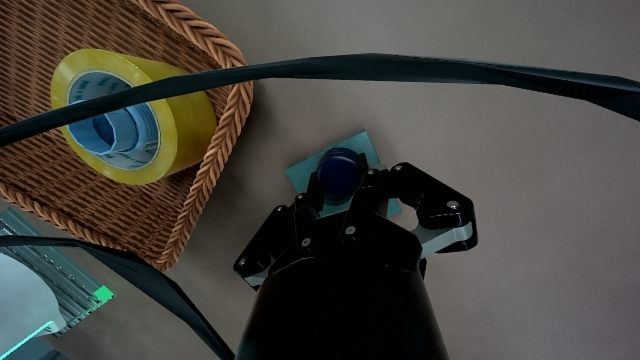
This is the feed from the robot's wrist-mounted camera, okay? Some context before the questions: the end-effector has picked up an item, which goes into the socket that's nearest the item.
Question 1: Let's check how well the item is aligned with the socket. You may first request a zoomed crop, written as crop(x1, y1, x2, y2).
crop(280, 90, 420, 230)
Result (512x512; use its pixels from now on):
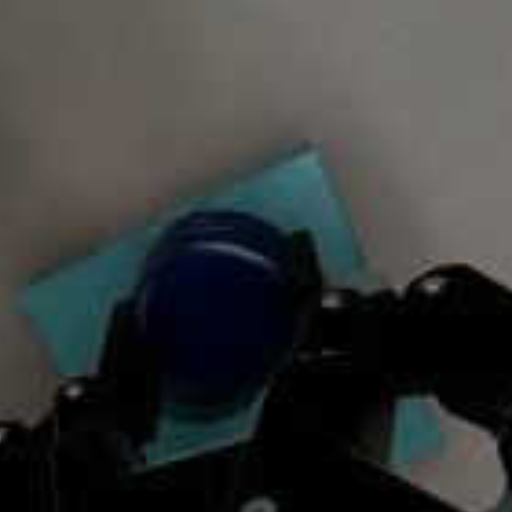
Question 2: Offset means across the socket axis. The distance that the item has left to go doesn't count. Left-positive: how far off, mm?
-5.5 mm
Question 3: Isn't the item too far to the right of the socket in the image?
Yes
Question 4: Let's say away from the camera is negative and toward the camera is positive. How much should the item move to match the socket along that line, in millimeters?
-23.6 mm
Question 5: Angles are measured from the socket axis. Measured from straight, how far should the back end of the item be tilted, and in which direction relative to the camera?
11.2°, toward the camera
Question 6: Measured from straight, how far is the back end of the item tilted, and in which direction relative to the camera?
11.2°, away from the camera
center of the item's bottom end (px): [221, 287]
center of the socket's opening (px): [195, 352]
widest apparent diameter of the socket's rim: 161 px
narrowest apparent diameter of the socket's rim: 148 px
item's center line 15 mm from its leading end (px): [221, 316]
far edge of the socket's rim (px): [190, 423]
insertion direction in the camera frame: [0.10, -0.35, 0.93]
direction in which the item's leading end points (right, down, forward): [0.08, -0.53, 0.85]
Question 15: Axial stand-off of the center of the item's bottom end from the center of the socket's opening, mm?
Can't tell exactly from this far: roughly 3 to 26 mm. A closer look would settle it.
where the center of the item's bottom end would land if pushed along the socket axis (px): [221, 276]
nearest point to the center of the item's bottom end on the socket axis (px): [194, 366]
